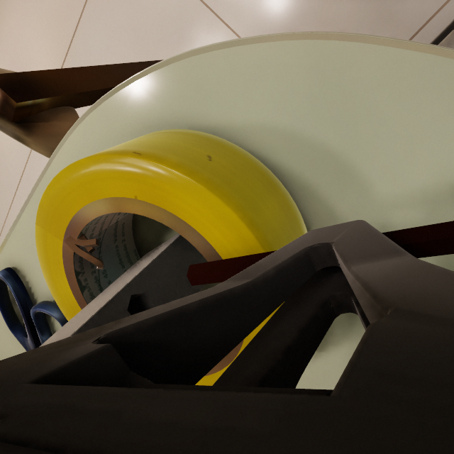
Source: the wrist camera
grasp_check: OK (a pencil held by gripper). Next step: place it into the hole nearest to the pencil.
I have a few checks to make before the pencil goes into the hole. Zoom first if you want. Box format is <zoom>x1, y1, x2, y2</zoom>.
<zoom>50, 190, 250, 390</zoom>
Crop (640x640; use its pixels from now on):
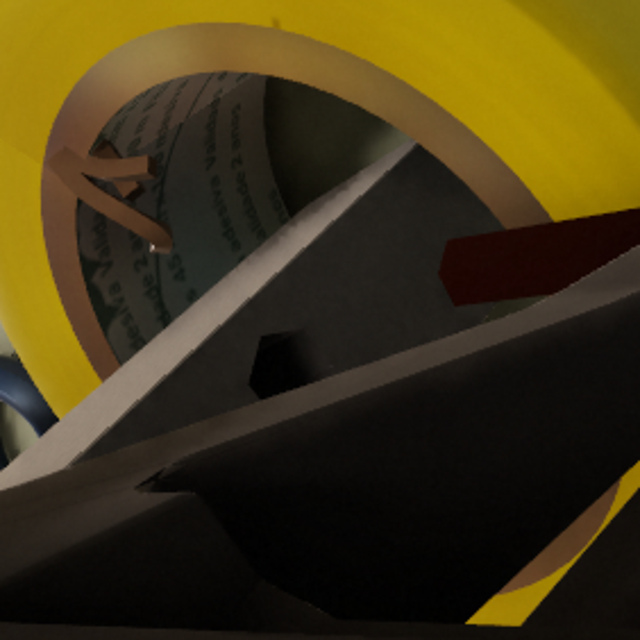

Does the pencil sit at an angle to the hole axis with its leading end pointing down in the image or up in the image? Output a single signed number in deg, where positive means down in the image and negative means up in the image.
-14

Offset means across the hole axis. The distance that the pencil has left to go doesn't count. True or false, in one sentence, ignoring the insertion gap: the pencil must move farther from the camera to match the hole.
True, it must move farther from the camera.

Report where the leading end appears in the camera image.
(462, 271)

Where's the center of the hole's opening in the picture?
(292, 375)

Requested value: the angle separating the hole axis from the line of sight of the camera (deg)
39

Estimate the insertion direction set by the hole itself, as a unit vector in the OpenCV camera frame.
[-0.72, 0.42, 0.56]

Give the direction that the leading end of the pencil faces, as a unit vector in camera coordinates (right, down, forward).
[-0.80, 0.18, 0.57]

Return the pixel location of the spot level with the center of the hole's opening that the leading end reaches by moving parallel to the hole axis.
(271, 370)

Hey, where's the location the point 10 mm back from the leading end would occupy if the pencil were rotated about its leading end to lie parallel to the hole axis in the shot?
(532, 235)
